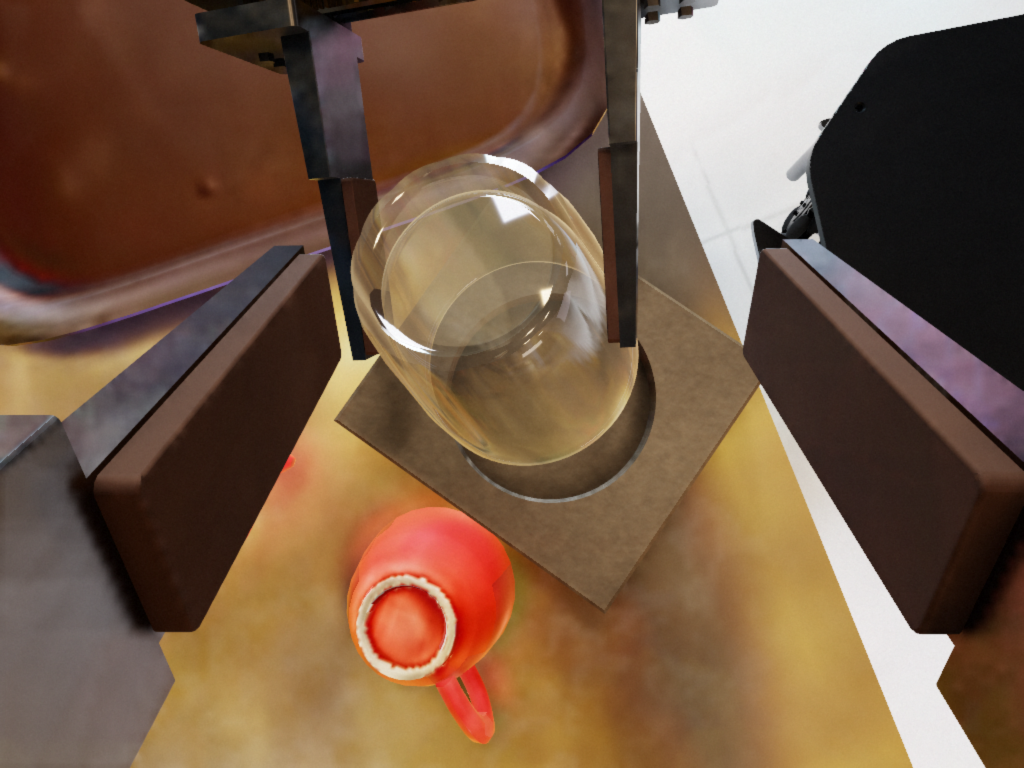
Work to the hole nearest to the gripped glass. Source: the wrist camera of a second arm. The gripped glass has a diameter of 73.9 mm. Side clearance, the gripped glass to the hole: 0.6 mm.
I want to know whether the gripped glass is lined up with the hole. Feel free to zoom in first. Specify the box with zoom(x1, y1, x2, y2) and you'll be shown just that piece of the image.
zoom(330, 70, 810, 550)
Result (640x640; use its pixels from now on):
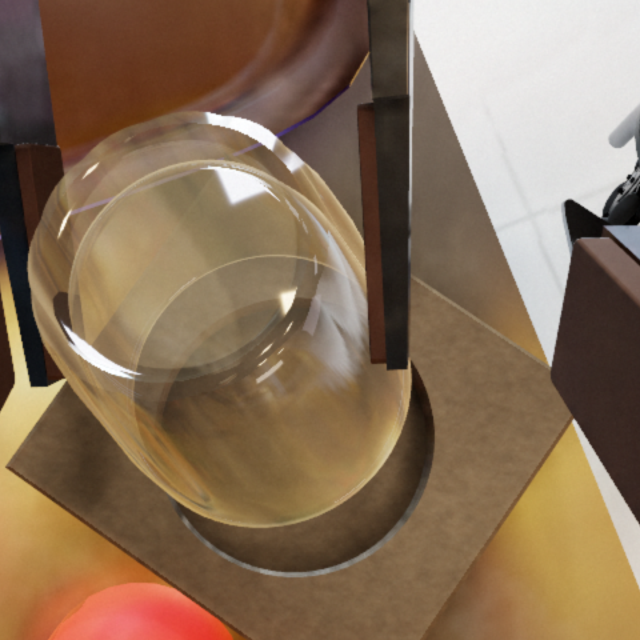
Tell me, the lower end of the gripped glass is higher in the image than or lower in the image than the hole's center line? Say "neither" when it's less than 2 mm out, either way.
higher
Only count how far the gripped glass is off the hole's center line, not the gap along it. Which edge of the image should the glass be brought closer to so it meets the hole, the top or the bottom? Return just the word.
bottom
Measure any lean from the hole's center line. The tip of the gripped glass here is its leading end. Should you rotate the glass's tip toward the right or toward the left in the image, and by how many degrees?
Toward the left, 11°
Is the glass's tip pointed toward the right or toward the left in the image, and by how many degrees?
Toward the right, 11°
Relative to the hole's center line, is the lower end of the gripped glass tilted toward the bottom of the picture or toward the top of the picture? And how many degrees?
10 degrees down
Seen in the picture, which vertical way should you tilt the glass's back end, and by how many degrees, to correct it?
Down, 10°
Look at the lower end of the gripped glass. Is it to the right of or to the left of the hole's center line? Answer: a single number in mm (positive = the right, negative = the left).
-7.8
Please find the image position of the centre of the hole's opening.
(293, 435)
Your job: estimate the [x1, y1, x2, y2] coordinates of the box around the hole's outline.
[154, 297, 434, 577]
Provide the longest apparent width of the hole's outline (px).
281
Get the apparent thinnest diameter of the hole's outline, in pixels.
278
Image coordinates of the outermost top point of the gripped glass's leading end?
(268, 250)
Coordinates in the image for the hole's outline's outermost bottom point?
(294, 577)
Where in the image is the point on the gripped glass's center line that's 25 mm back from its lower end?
(242, 352)
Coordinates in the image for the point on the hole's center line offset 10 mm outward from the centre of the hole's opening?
(294, 433)
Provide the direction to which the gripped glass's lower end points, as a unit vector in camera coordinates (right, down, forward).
[0.22, 0.25, 0.94]
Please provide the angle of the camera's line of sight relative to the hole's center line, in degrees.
4
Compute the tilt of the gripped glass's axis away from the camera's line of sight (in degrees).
20
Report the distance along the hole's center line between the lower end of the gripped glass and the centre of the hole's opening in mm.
Unclear from nearly end-on: roughly 6 to 31 mm. A look from the side would help.
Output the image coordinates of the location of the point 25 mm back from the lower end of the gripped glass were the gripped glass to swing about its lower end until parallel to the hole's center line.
(263, 370)
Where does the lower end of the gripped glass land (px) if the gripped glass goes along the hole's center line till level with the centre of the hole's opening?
(264, 389)
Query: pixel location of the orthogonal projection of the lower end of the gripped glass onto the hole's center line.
(294, 432)
